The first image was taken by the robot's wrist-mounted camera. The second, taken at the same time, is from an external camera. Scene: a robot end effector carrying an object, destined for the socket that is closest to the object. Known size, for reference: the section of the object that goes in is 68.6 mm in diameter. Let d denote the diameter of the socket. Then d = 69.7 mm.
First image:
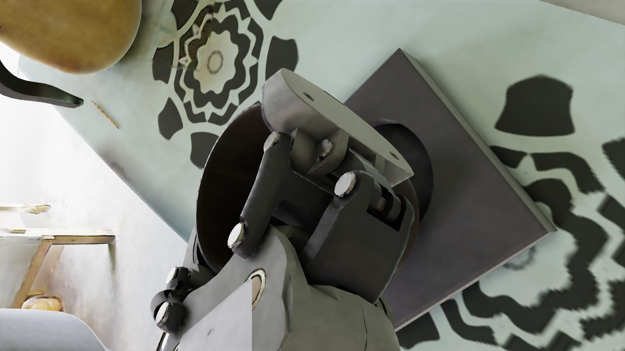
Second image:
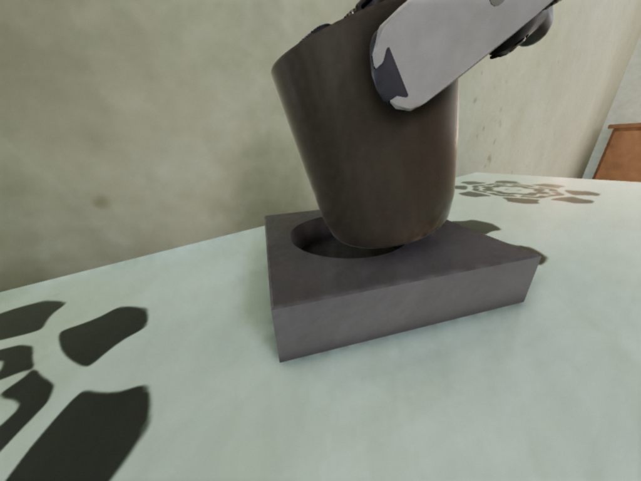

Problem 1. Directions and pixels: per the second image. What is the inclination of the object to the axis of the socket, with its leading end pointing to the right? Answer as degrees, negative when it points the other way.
13

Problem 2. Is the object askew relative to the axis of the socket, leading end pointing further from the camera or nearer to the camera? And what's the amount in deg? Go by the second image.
further, 9 degrees

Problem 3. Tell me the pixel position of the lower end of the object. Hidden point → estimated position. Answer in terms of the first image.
(368, 222)

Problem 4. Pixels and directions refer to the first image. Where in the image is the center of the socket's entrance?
(371, 182)

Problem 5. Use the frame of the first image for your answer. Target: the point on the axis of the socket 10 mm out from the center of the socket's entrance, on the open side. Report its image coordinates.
(362, 181)

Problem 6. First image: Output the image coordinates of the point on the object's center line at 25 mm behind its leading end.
(335, 212)

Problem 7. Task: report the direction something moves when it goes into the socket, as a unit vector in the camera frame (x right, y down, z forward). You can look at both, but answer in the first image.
[0.59, 0.07, 0.80]

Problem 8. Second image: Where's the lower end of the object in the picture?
(385, 217)

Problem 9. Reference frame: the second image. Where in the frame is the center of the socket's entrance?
(347, 231)

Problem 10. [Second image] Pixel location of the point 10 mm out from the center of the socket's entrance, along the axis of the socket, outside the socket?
(347, 215)

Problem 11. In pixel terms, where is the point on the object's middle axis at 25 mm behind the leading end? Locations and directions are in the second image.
(378, 175)

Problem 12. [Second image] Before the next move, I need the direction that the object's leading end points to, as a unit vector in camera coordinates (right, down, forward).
[0.29, 0.83, 0.47]

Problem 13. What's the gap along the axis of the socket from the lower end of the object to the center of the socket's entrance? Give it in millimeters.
9.2 mm

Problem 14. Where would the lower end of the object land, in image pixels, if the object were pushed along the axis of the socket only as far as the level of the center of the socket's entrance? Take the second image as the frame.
(384, 232)

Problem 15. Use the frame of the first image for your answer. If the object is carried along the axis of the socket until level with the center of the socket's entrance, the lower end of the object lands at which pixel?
(377, 221)
